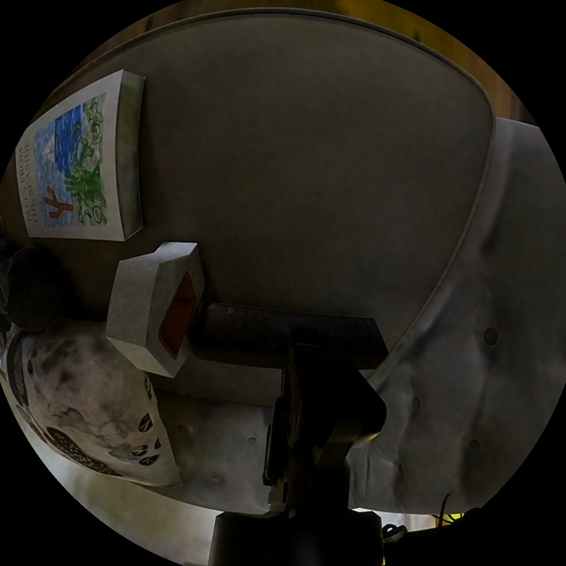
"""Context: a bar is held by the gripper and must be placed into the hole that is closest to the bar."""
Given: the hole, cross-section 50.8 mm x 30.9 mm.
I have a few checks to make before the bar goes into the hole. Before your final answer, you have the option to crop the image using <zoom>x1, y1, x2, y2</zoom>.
<zoom>110, 130, 450, 470</zoom>
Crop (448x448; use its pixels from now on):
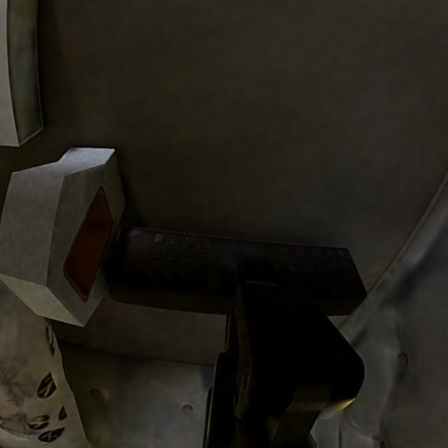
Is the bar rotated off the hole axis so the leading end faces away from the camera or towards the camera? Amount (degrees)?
3.8 degrees towards
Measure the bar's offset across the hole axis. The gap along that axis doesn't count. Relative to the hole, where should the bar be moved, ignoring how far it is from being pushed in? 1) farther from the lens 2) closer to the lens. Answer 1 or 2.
2
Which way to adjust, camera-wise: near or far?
Near.
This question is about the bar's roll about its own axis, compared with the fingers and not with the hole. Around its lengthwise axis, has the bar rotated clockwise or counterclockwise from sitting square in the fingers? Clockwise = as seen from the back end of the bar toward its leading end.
counterclockwise
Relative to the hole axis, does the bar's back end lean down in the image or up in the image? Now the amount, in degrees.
1.1 degrees down
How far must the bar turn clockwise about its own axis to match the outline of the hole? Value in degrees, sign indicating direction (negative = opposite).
-8.5
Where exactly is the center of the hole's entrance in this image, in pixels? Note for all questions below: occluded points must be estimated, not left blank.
(92, 243)
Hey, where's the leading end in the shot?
(115, 261)
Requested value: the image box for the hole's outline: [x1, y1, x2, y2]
[64, 188, 112, 299]
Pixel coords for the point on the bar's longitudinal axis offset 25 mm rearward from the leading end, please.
(153, 267)
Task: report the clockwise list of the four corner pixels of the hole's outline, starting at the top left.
(101, 188), (112, 225), (86, 299), (64, 267)
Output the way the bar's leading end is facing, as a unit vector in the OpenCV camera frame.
[-0.99, -0.12, -0.11]
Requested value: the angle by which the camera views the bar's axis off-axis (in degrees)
74.0
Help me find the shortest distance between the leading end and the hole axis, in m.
0.0347
